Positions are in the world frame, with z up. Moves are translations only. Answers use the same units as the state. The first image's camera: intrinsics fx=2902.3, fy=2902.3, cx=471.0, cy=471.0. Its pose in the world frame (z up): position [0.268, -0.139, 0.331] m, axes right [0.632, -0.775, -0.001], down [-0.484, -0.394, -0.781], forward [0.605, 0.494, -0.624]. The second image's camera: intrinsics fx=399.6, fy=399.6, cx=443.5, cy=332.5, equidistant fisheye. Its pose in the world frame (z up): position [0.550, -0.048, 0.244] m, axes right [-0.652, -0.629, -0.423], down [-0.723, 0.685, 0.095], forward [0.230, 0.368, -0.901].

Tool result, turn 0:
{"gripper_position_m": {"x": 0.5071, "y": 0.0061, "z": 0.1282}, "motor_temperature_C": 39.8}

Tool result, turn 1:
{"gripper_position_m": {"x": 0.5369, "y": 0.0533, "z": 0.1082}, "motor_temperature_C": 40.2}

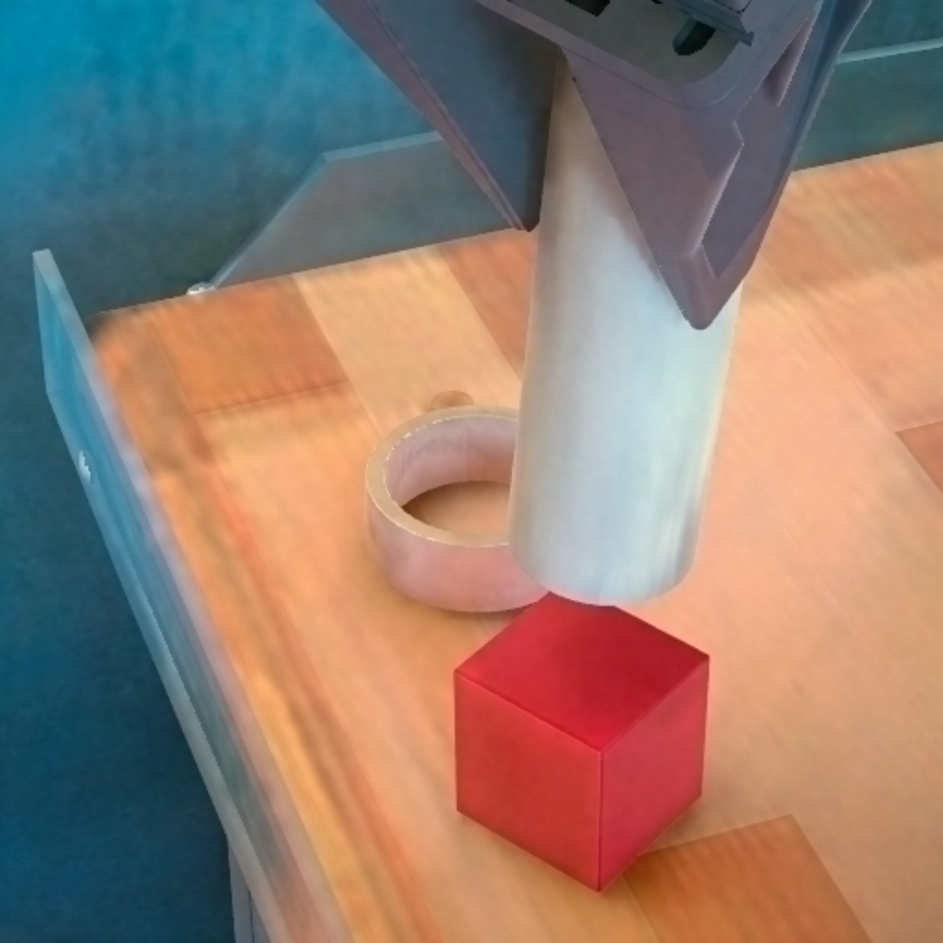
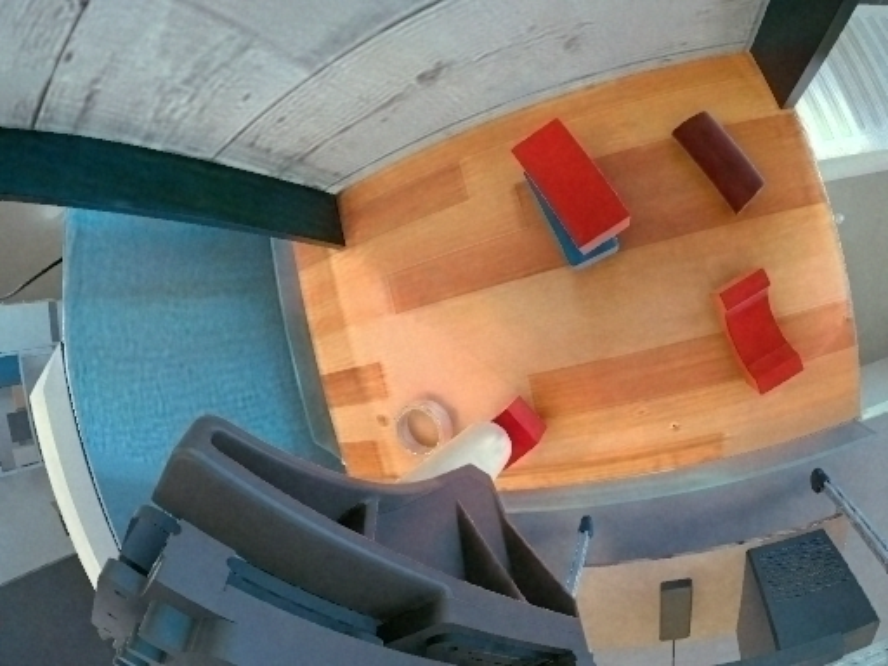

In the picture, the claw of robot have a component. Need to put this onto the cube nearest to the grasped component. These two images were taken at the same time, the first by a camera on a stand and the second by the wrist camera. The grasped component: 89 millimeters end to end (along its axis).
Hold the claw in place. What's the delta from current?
{"x": 0.0000, "y": 0.0000, "z": 0.0000}
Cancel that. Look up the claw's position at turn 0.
{"x": 0.5071, "y": 0.0061, "z": 0.1282}
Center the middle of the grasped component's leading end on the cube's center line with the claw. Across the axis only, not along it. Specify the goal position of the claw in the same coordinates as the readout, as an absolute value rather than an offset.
{"x": 0.5309, "y": 0.0518, "z": 0.1082}
